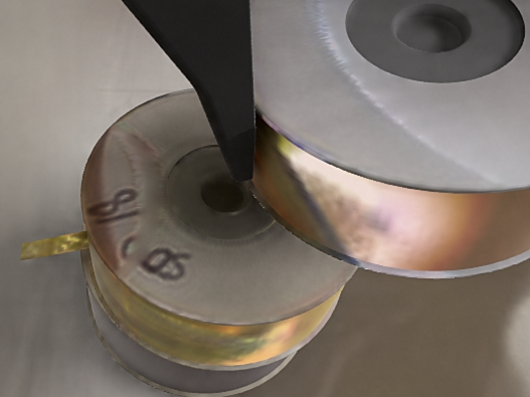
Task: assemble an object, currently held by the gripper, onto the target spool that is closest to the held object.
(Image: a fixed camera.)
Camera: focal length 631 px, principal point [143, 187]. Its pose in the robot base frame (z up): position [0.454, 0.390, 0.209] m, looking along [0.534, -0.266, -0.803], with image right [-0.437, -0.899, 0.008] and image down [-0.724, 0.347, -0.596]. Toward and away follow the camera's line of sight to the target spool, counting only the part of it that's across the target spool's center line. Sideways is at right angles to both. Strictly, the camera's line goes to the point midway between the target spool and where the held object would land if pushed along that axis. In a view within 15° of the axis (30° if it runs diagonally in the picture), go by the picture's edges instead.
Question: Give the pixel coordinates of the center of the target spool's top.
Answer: [225, 189]
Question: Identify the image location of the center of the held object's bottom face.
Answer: [403, 125]
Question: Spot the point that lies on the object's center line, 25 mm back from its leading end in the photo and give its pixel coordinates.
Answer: [430, 30]
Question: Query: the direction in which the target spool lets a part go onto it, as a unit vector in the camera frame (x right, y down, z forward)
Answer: [-0.01, 0.60, 0.80]
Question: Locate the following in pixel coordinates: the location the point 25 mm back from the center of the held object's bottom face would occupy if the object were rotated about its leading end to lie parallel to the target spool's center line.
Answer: [453, 27]
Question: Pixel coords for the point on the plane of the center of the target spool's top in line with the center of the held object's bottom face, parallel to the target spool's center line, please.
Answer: [366, 199]
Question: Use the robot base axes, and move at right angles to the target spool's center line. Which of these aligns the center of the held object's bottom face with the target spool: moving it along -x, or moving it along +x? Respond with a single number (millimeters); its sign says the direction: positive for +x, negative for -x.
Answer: +17
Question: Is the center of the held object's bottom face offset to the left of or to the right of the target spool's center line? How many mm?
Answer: right, 31 mm
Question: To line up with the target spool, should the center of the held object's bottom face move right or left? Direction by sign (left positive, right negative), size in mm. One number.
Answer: +31
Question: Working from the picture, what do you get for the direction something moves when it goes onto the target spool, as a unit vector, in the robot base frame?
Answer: [0.00, 0.00, -1.00]
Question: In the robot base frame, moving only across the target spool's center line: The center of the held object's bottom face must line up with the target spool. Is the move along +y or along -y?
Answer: +y
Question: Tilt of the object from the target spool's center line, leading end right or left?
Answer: right
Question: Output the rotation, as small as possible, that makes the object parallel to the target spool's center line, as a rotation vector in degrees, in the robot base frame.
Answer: [9, -3, 0]
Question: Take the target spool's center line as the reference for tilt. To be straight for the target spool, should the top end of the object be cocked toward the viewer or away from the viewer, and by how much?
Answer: Away from the viewer, 4°
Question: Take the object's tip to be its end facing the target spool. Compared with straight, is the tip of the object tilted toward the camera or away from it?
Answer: The tip is tilted 4° away from the camera.
